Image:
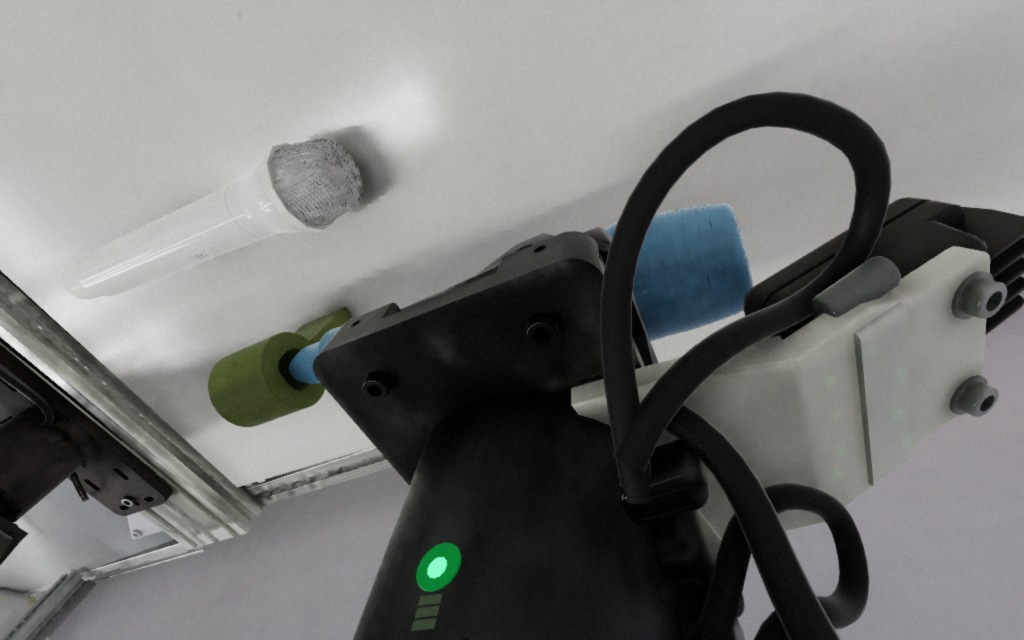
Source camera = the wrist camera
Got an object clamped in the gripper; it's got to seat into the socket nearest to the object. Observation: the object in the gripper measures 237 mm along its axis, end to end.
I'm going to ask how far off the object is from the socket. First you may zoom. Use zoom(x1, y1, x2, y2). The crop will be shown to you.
zoom(250, 320, 350, 420)
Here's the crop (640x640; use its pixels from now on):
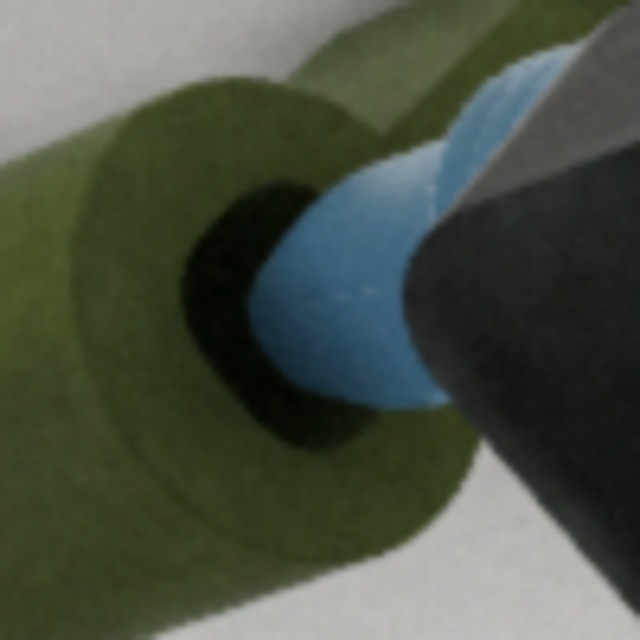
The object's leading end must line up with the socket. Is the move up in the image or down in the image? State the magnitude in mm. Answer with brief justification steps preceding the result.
Leading end at (331, 302), socket at (302, 314)
Gap along the axis ≈ 3.5 mm
Pushed straight in, it lands at (302, 313)
Its miss has a component of 1.0 px up in the image
Scale that way ≈ 10.81 px/mm
Offset = 1.0 / 10.81 = 0.1 mm
So: 0.1 mm down
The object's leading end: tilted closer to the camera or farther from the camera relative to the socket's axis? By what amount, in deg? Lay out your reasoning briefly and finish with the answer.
If it were straight, the object would be seen about 47° from end-on
It's seen about 35° from end-on
Its tail end leans 47 - 35 = 12° closer to the camera, so its leading end points farther from the camera
So: 12 degrees farther
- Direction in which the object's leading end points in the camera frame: [-0.86, 0.21, 0.47]
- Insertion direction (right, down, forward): [-0.90, 0.33, 0.29]
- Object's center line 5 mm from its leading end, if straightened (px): (372, 285)
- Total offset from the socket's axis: 0.1 mm
